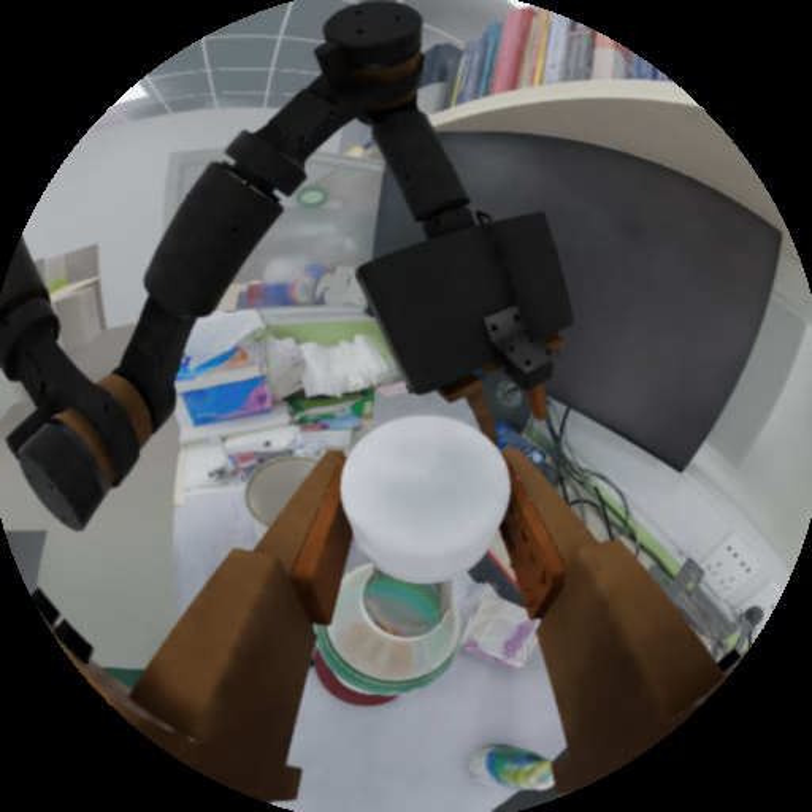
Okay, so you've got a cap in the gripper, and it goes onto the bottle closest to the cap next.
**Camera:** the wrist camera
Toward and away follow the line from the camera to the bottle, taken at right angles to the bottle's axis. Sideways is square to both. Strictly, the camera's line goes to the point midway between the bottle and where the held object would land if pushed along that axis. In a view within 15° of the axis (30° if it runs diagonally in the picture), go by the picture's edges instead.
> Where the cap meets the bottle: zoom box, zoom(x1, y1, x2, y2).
zoom(290, 470, 540, 720)
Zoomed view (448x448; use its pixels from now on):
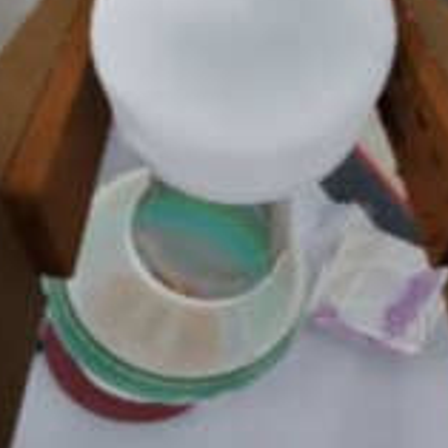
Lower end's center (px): (241, 80)
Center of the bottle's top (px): (218, 211)
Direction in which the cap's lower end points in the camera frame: [0.04, 0.73, 0.68]
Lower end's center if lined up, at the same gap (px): (267, 117)

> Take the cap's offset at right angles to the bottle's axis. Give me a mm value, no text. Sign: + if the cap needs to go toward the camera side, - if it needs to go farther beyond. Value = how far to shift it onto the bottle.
3.6

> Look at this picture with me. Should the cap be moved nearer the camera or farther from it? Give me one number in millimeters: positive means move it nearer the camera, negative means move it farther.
+3.6 mm

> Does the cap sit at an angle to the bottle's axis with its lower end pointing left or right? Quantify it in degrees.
Right, 7°

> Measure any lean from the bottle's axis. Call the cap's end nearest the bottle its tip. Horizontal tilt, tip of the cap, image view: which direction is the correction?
Left

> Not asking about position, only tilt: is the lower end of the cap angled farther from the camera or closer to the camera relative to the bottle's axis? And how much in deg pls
Farther, 14°
